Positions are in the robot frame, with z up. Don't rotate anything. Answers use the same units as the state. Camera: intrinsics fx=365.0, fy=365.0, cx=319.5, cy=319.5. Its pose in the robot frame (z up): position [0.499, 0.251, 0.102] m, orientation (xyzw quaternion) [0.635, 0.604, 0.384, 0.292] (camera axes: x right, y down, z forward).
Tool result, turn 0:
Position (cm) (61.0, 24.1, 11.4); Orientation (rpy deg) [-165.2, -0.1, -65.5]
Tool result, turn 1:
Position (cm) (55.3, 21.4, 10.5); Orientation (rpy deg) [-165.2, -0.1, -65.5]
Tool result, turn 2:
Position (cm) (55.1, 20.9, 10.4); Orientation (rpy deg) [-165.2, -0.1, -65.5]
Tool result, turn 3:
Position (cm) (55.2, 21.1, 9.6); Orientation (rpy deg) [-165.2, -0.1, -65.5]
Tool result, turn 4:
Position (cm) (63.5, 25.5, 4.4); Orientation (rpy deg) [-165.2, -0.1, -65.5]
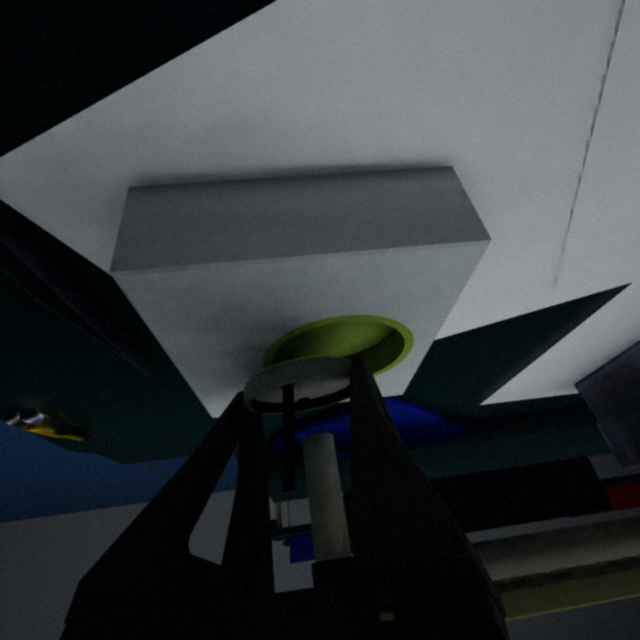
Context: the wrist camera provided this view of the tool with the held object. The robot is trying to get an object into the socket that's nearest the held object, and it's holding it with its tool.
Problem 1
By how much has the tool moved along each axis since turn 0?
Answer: (2.5, 1.4, -7.0)
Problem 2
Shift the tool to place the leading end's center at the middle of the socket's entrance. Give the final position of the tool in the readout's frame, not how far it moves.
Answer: (63.1, 27.0, 3.9)
